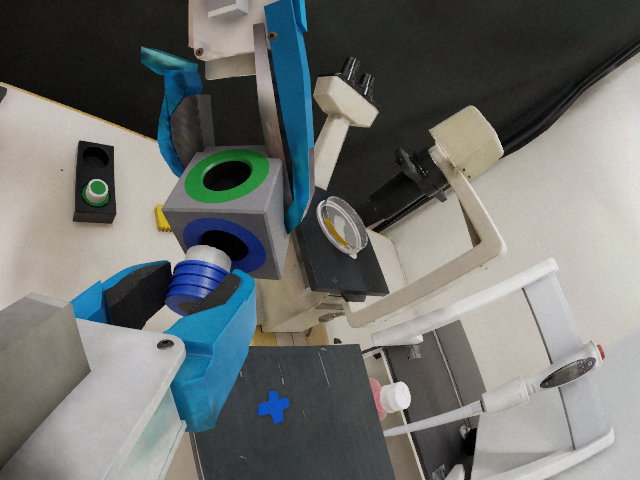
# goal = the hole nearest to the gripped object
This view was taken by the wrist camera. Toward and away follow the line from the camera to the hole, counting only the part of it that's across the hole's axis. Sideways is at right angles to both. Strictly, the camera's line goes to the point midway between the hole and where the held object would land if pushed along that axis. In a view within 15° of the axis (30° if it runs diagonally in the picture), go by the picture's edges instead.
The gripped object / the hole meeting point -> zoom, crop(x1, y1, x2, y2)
crop(150, 210, 270, 330)
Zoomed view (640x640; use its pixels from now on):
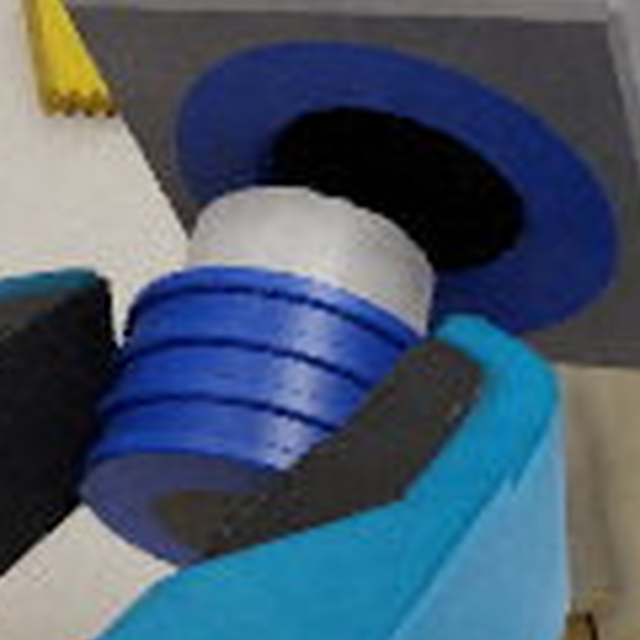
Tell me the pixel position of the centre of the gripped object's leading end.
x=315, y=255
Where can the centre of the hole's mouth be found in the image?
x=390, y=204
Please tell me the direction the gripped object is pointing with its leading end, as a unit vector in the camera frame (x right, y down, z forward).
[0.02, -0.80, 0.60]
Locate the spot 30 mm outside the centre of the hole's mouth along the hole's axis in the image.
x=321, y=410
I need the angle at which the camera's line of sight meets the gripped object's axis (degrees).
59.7
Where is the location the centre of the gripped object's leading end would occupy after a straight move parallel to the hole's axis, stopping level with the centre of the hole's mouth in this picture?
x=322, y=235
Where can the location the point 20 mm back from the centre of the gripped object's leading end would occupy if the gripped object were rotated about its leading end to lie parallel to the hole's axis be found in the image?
x=268, y=386
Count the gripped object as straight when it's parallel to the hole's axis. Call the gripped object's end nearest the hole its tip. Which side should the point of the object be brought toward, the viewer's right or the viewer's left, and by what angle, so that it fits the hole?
The viewer's right, 4.8°
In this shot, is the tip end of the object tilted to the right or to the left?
It's tilted to the left.
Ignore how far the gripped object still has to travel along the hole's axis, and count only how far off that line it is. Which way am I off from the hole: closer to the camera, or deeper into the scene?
Deeper into the scene.
